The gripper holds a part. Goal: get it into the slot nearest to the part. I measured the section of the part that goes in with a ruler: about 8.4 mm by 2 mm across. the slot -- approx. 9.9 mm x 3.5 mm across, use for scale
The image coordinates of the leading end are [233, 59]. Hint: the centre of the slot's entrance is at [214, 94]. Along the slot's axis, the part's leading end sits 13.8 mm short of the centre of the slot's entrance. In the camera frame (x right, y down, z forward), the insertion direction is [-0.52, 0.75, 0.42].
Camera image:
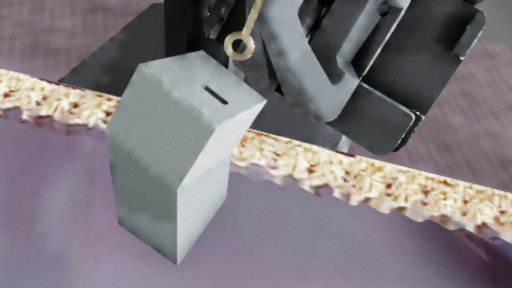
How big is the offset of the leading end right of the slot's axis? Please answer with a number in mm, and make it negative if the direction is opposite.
-0.7

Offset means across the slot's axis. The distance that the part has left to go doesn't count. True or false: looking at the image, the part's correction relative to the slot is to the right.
True

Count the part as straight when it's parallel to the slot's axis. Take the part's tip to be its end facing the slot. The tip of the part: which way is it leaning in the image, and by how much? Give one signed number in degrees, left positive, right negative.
-5.7°

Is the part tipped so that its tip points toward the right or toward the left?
Its tip points toward the right.

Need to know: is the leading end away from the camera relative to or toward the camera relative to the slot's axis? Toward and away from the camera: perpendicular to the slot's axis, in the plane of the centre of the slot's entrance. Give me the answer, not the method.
toward

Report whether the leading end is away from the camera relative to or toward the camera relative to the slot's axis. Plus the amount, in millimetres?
toward, 4.4 mm

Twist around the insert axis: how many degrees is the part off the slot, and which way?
23.2°, counterclockwise

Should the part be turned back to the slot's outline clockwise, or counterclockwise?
clockwise

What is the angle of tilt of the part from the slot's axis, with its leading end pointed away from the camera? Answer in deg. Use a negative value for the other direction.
5.0

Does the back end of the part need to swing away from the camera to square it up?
Yes

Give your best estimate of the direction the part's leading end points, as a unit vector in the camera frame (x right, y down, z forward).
[-0.42, 0.76, 0.50]

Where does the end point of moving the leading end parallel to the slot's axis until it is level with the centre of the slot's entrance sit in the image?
[209, 98]

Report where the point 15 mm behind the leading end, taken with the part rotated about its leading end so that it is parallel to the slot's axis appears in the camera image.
[261, 13]

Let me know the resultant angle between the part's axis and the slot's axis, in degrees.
7.6°
